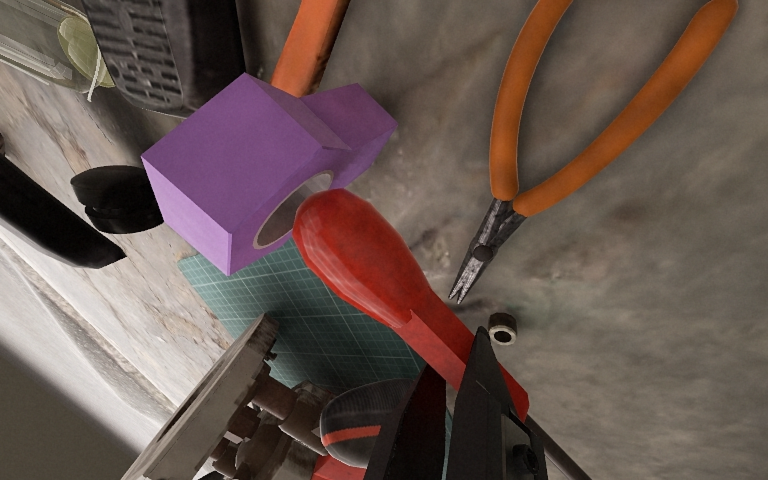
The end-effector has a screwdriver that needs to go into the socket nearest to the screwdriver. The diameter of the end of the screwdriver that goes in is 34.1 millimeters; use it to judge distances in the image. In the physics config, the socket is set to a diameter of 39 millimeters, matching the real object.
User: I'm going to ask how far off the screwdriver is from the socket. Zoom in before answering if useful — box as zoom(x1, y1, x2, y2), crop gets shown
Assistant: zoom(210, 80, 530, 400)
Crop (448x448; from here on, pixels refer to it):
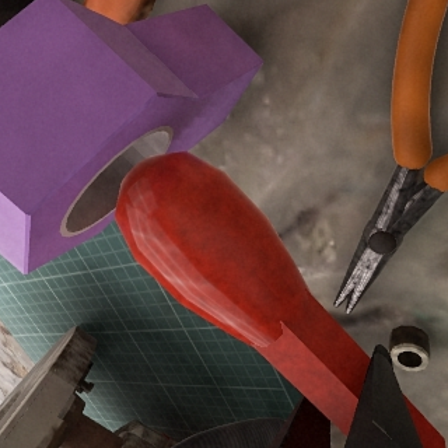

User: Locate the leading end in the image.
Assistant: x=140, y=172

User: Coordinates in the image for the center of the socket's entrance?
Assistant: x=121, y=182

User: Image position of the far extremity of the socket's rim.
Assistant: x=133, y=191

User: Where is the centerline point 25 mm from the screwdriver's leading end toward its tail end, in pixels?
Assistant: x=201, y=235

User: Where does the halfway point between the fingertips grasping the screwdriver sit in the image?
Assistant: x=352, y=362

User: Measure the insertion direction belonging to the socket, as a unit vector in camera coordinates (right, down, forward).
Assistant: [-0.73, -0.68, -0.08]

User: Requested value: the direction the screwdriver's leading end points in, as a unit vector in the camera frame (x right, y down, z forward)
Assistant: [-0.70, -0.71, 0.02]

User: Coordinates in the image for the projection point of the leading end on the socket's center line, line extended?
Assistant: x=127, y=188

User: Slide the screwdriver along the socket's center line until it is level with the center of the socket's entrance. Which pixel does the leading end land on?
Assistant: x=133, y=167

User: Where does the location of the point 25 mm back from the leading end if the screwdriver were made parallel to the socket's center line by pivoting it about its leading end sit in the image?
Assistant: x=204, y=232

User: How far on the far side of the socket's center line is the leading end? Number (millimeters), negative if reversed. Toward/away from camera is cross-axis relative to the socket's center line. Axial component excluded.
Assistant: -2

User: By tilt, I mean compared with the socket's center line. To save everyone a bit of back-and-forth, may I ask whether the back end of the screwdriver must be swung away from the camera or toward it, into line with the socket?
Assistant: Away

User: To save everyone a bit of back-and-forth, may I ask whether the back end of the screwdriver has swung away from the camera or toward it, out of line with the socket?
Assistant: Toward

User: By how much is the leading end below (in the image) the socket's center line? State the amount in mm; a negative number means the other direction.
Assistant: -6

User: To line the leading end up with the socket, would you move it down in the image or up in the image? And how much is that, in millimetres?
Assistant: Down, 6 mm

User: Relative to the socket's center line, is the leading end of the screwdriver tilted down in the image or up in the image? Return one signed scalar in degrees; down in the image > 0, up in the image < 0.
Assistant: -3

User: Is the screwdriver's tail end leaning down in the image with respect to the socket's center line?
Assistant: Yes
